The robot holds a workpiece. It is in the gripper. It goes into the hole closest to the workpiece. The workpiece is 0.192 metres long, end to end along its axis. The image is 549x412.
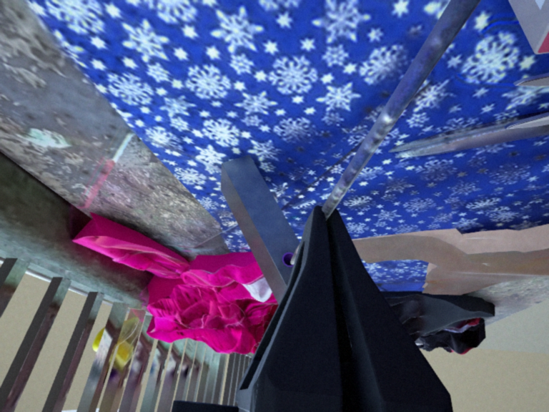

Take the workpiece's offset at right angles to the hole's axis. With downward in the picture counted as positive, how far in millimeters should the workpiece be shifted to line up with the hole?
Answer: -7.1 mm

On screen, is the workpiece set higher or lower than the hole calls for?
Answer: lower

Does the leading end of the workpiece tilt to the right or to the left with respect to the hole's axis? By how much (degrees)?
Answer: 0°
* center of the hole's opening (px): (289, 259)
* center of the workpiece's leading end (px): (292, 262)
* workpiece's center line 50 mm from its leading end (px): (315, 227)
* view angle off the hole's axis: 23°
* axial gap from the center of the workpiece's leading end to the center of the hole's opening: 14.4 mm
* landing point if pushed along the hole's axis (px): (287, 270)
